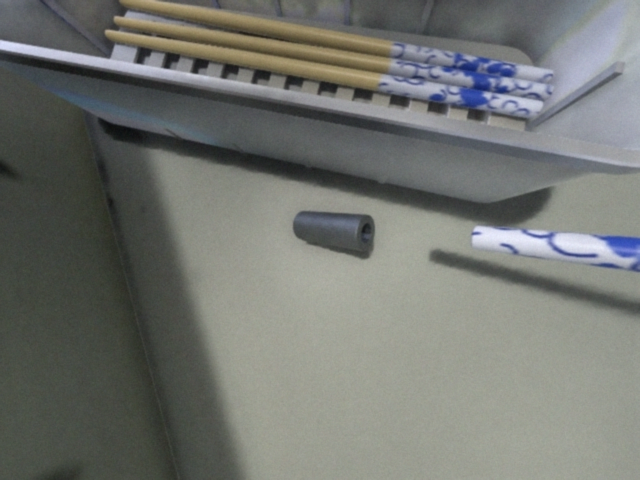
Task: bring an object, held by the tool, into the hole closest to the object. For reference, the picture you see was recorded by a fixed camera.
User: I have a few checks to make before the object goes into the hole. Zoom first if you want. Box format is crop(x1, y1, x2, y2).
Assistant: crop(310, 80, 630, 400)
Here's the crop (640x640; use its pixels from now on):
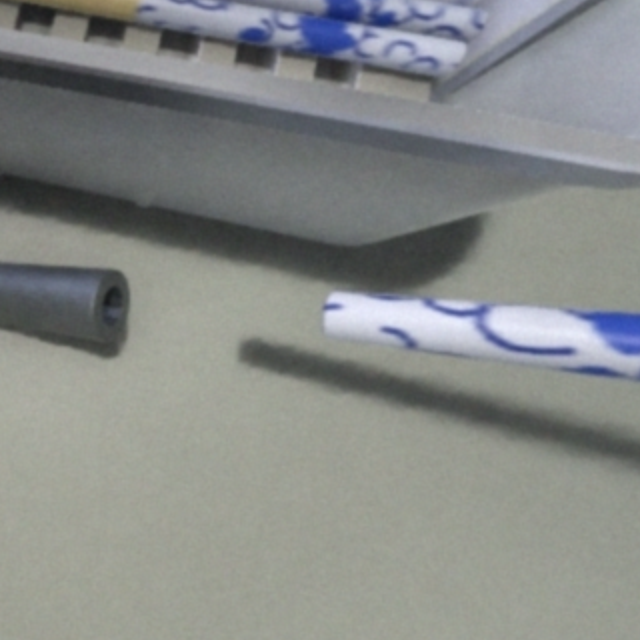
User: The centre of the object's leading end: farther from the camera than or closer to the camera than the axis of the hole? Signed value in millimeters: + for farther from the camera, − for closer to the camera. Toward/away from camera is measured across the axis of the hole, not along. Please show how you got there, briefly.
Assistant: Leading end at [323, 314], hole at [112, 306]
Gap along the axis ≈ 32.3 mm
Pushed straight in, it lands at [126, 293]
Its miss has a component of 12.0 px farther from the camera
Scale that way ≈ 2.44 px/mm
Offset = 12.0 / 2.44 = 4.9 mm
Answer: 4.9
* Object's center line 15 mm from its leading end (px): [468, 329]
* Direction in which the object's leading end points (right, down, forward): [-0.75, -0.14, 0.65]
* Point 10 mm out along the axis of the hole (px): [163, 312]
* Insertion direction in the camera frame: [-0.75, -0.13, 0.65]
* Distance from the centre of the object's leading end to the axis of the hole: 5.6 mm
